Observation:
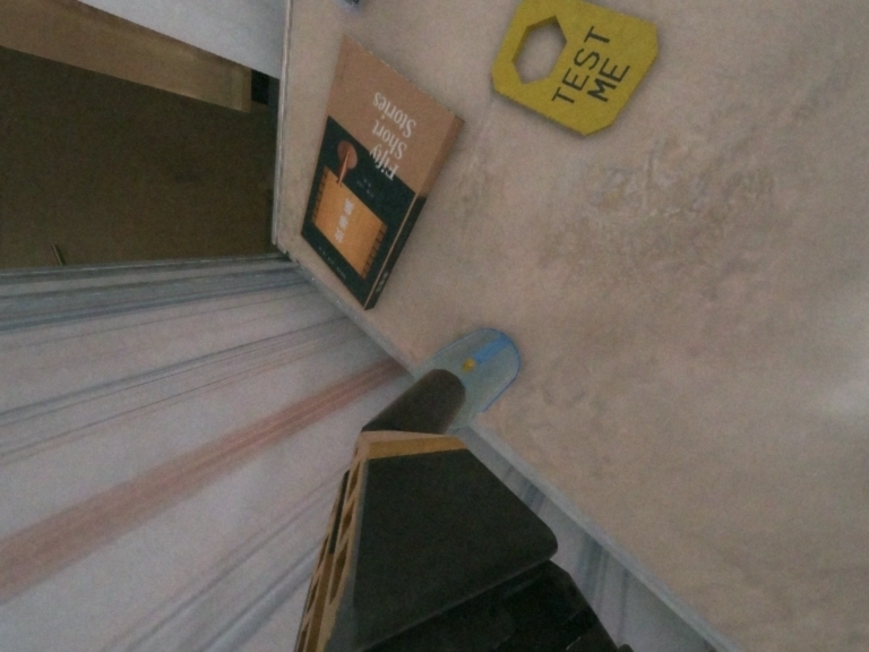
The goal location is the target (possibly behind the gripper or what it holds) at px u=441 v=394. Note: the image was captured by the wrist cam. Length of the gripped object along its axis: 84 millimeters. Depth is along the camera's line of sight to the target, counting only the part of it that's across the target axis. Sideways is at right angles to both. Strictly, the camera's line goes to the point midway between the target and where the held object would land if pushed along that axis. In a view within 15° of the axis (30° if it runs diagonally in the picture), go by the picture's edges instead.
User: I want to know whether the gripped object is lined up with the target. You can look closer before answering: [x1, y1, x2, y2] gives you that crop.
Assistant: [370, 330, 520, 480]
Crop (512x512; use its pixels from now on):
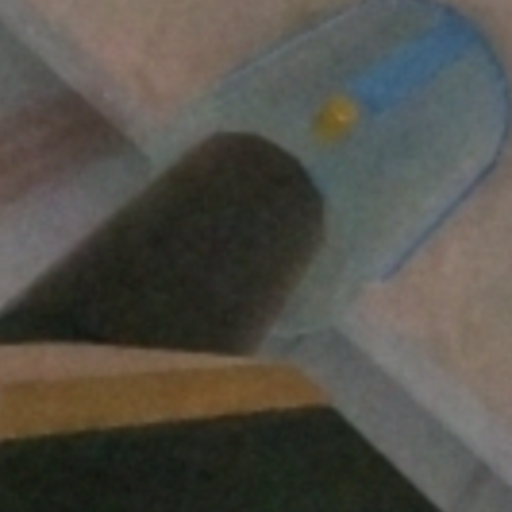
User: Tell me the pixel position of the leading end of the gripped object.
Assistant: (244, 212)
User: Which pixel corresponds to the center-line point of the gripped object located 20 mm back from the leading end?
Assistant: (204, 259)
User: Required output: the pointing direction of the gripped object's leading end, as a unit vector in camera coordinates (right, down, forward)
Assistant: [0.37, -0.20, 0.91]
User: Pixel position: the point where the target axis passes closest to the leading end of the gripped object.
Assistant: (229, 232)
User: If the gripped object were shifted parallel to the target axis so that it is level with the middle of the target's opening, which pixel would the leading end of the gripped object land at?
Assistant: (260, 200)
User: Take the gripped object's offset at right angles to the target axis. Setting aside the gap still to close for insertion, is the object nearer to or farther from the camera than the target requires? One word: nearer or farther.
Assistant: nearer
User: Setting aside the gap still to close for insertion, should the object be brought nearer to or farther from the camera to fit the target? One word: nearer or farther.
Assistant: farther
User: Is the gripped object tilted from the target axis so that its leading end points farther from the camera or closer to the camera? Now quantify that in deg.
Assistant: 14° farther
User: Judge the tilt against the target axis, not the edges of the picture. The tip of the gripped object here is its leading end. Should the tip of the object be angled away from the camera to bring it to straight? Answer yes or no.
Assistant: no
